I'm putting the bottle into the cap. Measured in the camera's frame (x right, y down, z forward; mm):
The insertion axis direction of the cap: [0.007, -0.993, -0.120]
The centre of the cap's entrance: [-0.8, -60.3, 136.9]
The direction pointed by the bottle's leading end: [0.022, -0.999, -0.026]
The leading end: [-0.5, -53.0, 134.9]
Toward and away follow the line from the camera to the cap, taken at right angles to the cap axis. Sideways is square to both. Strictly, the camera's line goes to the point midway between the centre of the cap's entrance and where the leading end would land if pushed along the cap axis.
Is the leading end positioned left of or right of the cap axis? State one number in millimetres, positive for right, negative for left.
0.3

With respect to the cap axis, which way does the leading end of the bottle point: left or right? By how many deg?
Right, 1°

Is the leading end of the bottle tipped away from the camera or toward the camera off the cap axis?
Away

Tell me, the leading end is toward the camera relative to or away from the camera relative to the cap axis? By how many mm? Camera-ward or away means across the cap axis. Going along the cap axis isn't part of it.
Toward, 2.8 mm
